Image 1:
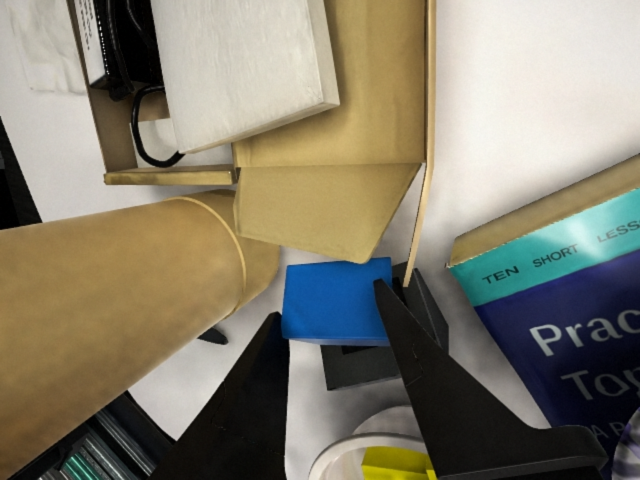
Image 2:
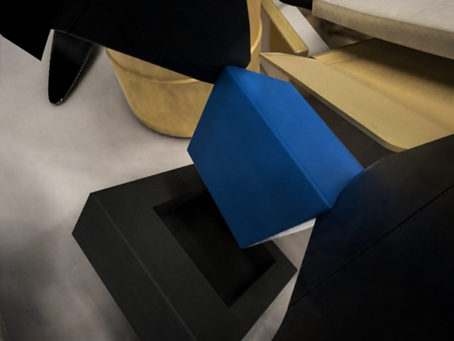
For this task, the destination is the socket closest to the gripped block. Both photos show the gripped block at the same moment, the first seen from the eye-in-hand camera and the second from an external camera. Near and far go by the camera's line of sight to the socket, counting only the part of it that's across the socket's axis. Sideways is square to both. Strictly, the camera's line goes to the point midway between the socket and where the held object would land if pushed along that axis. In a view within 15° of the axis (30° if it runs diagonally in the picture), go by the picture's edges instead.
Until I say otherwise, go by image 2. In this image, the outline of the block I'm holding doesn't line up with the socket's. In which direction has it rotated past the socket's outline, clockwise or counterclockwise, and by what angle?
Clockwise, 14°.
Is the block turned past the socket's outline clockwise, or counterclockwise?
clockwise
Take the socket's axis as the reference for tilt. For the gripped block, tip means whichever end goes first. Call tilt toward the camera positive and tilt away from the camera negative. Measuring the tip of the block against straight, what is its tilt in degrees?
-2°
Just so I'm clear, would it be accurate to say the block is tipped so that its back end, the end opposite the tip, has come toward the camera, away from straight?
Yes
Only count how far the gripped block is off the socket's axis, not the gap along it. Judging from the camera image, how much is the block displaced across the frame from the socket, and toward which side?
3 mm toward the left
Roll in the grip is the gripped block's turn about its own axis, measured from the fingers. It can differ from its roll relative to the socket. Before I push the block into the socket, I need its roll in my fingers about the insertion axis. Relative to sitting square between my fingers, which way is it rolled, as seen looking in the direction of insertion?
Clockwise
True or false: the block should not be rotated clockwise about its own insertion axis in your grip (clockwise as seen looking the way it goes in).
True
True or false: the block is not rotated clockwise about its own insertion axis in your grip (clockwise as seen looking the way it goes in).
False
